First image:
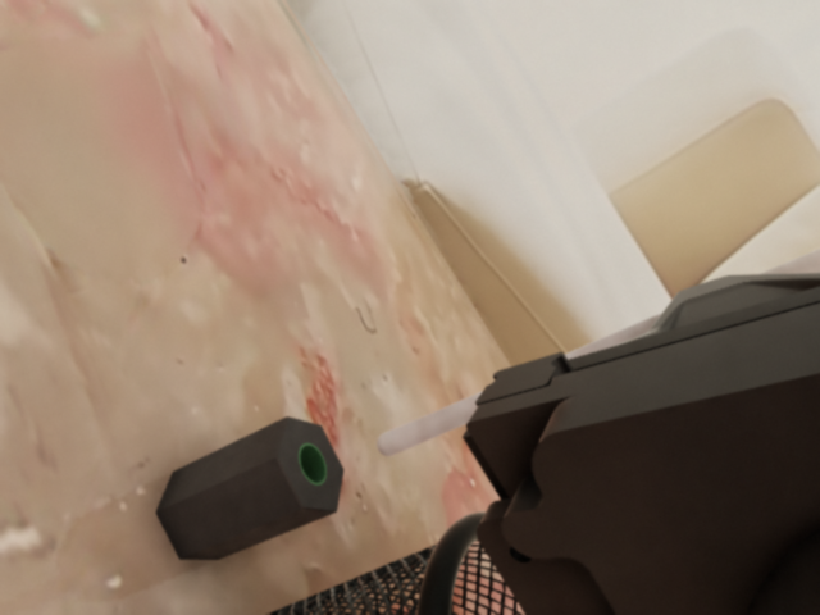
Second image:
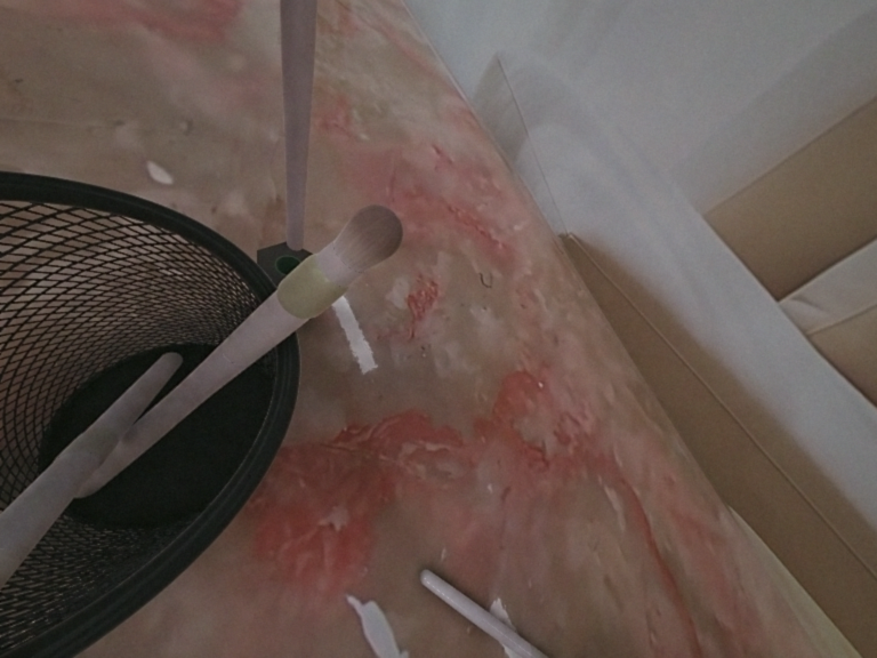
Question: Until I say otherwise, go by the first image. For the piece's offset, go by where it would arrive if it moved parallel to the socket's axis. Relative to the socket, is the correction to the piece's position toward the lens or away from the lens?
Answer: Toward the lens
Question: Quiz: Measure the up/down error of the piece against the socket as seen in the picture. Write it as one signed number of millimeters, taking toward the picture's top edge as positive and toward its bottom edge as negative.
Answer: -3.2 mm
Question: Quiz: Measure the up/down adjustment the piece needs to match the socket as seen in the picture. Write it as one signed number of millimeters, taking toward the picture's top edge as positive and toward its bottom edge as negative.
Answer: +3.2 mm
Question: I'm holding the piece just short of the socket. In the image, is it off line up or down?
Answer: down
